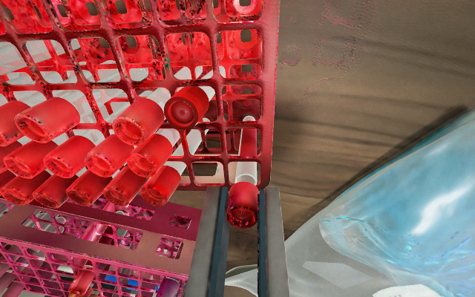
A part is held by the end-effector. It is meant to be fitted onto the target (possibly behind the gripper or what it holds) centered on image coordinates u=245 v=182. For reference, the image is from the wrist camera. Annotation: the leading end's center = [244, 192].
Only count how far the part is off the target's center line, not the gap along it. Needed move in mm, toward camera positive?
2.2 mm
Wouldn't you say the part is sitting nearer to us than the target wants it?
No
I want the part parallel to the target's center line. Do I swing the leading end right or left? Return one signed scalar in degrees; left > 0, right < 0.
0.9
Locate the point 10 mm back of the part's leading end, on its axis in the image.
[243, 207]
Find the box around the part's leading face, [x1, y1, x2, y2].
[229, 181, 258, 202]
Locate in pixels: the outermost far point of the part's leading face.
[243, 202]
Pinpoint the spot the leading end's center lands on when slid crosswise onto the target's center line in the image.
[245, 189]
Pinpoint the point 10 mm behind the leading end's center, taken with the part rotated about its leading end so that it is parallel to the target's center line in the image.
[243, 208]
